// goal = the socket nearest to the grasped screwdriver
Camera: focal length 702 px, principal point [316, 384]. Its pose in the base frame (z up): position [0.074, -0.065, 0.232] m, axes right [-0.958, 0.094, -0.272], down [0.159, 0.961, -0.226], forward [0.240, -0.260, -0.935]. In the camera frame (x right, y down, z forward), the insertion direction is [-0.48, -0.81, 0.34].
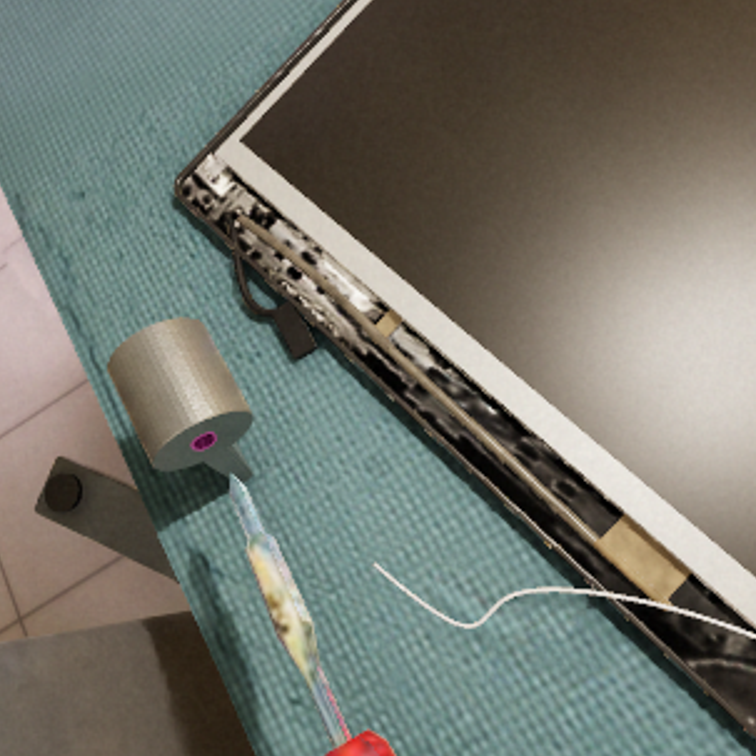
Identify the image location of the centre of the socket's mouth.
[204, 441]
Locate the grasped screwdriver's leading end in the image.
[230, 474]
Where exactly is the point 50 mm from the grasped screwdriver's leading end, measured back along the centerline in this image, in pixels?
[315, 643]
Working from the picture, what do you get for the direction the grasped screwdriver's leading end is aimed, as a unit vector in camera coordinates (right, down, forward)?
[-0.47, -0.78, 0.42]
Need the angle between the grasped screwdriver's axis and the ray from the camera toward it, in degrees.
68.2 deg
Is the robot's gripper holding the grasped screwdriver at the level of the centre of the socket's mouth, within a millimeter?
no
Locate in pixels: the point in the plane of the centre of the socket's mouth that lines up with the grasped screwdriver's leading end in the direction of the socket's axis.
[213, 442]
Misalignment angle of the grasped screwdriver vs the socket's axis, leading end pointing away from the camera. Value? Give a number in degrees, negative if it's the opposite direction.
5.2
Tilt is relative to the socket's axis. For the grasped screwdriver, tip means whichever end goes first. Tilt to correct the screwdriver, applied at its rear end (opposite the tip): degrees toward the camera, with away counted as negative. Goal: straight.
-5.2°
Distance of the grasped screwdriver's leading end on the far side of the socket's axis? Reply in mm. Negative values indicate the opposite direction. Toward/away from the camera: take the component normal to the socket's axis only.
4
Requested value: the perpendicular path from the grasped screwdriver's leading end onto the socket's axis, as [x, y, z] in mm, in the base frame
[0.9, 0.4, 4.3]
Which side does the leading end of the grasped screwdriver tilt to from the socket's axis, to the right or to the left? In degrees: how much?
right, 0.5 deg
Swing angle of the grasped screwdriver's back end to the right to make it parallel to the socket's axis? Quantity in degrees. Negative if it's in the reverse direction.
0.5
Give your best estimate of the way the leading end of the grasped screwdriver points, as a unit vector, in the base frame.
[0.43, -0.90, -0.09]
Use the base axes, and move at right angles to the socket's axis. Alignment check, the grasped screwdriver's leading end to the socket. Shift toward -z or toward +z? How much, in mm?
+z, 4 mm
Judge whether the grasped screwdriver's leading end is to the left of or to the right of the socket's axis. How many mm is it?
right, 2 mm
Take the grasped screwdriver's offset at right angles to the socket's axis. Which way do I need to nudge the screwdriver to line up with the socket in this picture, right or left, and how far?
Left, 2 mm
